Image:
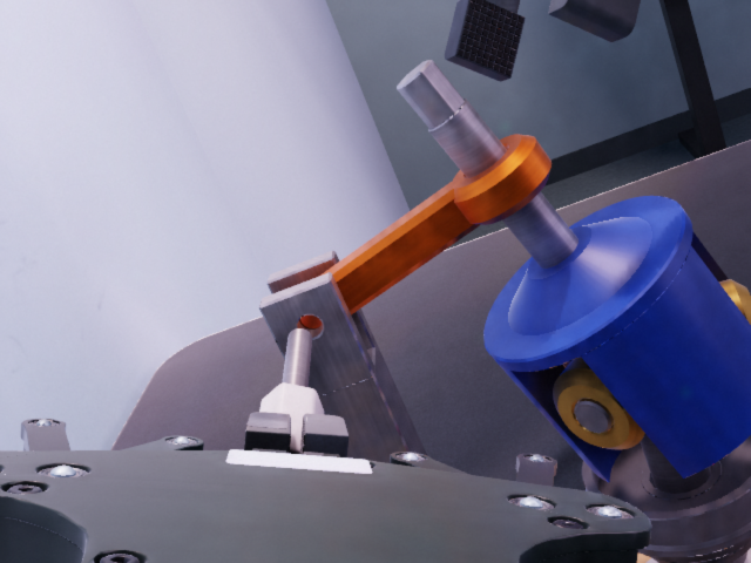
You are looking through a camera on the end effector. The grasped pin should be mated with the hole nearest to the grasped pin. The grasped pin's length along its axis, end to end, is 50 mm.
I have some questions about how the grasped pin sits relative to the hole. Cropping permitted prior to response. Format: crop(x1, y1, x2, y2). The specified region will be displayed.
crop(210, 300, 340, 430)
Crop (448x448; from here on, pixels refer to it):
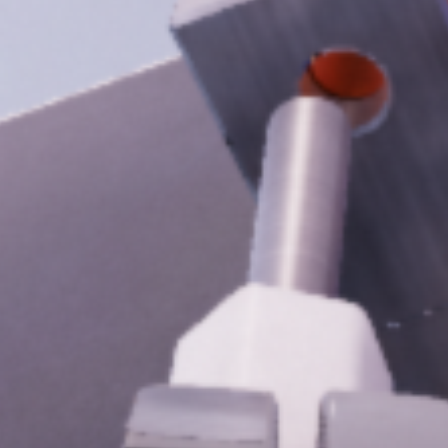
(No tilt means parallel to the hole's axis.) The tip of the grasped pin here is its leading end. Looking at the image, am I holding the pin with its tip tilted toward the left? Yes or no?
Yes
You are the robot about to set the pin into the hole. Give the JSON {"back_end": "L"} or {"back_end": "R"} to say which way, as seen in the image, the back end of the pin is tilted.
{"back_end": "R"}
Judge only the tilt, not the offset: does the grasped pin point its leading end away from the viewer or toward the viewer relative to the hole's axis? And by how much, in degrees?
7° toward
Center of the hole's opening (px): (343,91)
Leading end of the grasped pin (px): (310,124)
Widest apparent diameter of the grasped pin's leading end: 83 px
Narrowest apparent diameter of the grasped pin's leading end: 69 px
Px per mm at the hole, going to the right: 13.5
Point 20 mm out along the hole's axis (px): (319,216)
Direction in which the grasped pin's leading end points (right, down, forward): [-0.01, -0.50, 0.87]
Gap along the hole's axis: 6 mm
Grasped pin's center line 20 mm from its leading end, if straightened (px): (282,256)
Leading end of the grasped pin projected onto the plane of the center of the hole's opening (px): (318,86)
